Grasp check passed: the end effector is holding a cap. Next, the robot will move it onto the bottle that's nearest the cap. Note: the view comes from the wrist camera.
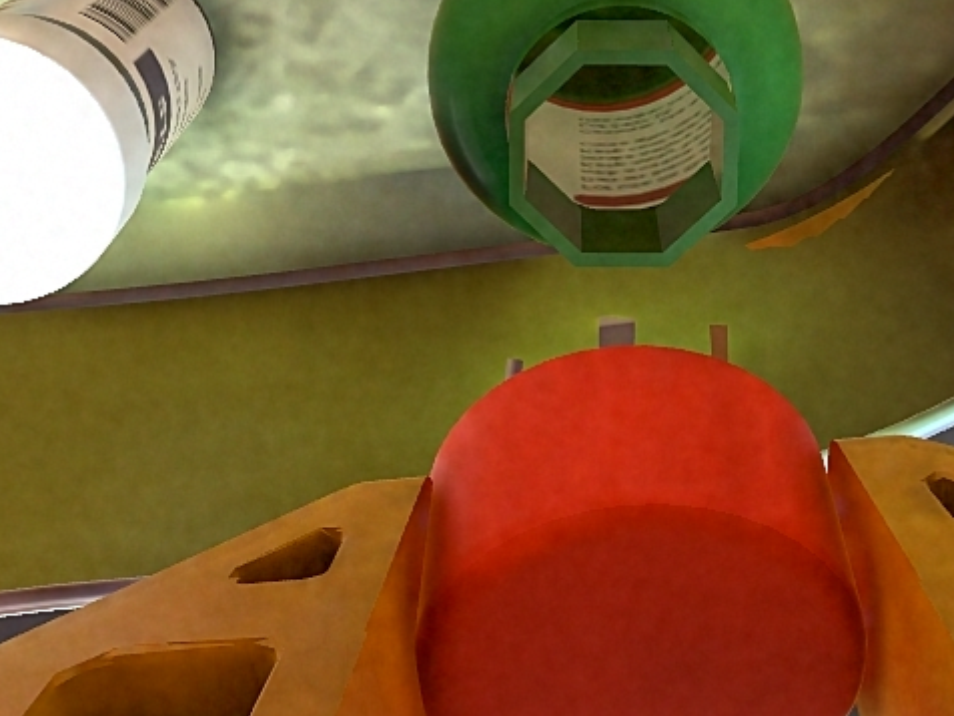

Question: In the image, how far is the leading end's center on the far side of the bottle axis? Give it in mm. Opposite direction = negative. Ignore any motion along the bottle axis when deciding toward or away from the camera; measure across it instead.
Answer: 12
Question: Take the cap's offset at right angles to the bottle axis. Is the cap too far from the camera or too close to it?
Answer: Too far from the camera, by 12 mm.
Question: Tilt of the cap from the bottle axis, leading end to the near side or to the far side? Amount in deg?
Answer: Near side, 12°
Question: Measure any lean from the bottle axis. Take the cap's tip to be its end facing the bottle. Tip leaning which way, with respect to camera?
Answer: Toward the camera.
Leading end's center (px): [627, 499]
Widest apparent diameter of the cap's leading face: 397 px
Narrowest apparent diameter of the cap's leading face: 297 px
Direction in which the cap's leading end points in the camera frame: [-0.04, -0.44, 0.90]
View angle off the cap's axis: 45°
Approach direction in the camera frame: [-0.02, -0.25, 0.97]
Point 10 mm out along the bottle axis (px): [627, 201]
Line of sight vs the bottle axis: 20°
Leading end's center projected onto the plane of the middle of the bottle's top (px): [610, 289]
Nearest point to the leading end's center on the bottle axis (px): [643, 332]
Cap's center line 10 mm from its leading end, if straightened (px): [634, 592]
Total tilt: 12°
